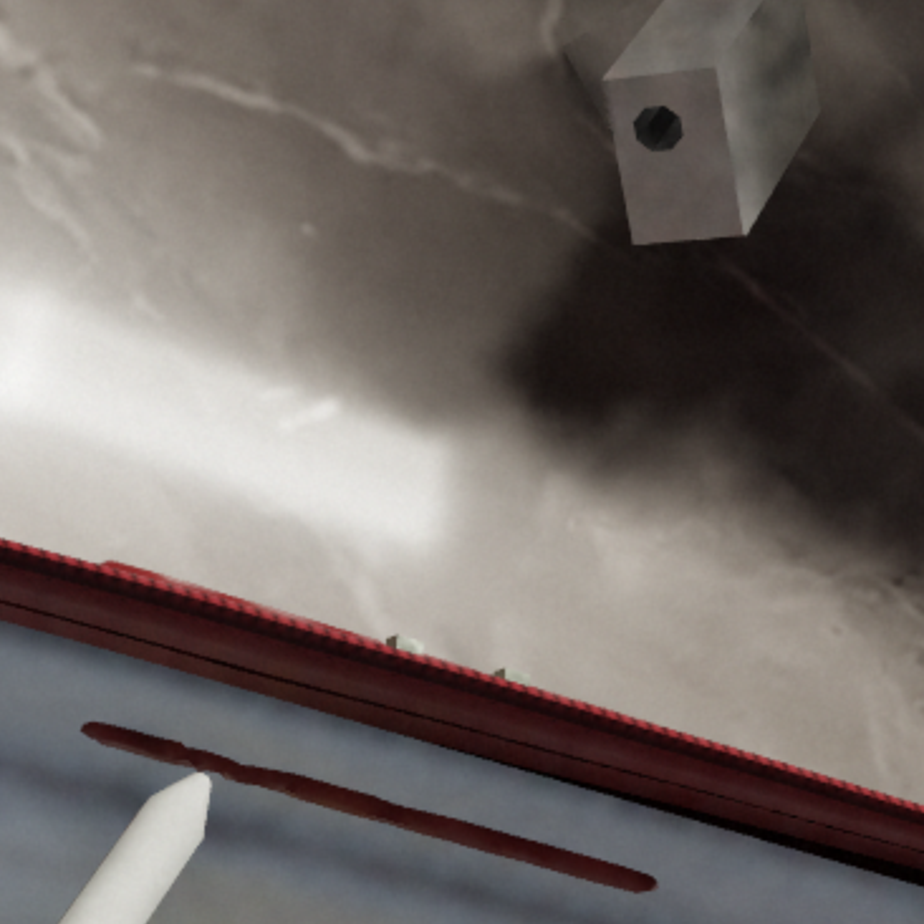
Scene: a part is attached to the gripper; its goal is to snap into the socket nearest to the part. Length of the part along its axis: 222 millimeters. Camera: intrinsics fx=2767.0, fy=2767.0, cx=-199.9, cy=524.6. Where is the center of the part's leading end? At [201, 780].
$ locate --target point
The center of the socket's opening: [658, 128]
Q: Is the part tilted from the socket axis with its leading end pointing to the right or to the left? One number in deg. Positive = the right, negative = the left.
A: -1
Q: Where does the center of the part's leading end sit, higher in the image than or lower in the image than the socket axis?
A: Higher
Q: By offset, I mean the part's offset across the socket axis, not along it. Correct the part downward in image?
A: Yes
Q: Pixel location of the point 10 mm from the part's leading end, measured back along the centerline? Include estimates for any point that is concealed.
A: [162, 836]
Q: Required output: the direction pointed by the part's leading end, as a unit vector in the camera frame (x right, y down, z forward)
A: [0.47, -0.45, 0.76]
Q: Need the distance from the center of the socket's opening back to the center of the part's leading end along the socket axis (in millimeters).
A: 184
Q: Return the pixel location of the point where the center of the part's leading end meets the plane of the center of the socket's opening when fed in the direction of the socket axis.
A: [685, 96]
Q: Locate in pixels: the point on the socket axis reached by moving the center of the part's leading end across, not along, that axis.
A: [167, 818]
